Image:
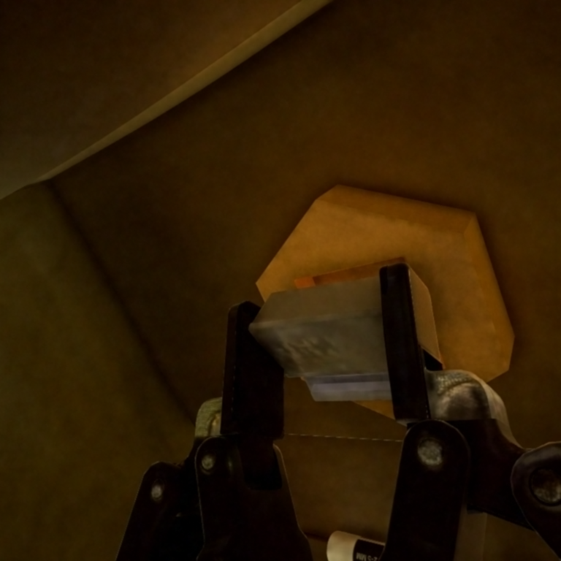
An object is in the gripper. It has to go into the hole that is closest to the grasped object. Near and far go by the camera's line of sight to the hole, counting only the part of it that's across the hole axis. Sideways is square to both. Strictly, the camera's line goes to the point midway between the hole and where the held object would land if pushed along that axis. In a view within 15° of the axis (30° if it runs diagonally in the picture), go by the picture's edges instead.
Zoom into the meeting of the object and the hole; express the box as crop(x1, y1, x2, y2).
crop(220, 210, 510, 500)
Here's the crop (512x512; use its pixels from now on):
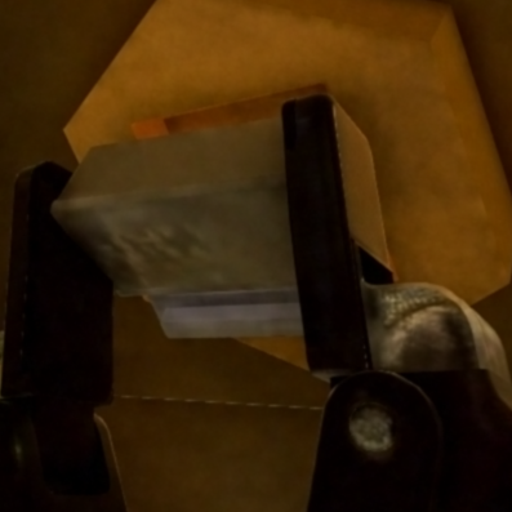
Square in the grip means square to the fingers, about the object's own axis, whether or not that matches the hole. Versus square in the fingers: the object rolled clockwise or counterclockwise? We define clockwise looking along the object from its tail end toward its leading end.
Clockwise
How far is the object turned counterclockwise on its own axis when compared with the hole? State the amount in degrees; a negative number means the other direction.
-6
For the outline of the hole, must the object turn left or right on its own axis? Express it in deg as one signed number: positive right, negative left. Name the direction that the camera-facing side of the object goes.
-6
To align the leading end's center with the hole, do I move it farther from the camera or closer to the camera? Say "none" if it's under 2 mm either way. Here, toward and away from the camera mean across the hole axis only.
Farther
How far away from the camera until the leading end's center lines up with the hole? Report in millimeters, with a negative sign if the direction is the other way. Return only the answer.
5.4
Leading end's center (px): (233, 223)
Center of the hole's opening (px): (257, 198)
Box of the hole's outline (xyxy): [129, 80, 399, 291]
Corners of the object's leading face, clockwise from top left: (88, 145), (322, 107), (381, 304), (165, 312)
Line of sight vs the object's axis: 42°
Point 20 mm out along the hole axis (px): (218, 254)
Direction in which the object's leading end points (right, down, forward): [0.33, -0.53, 0.78]
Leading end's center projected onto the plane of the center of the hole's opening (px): (265, 178)
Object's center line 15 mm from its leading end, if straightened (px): (199, 271)
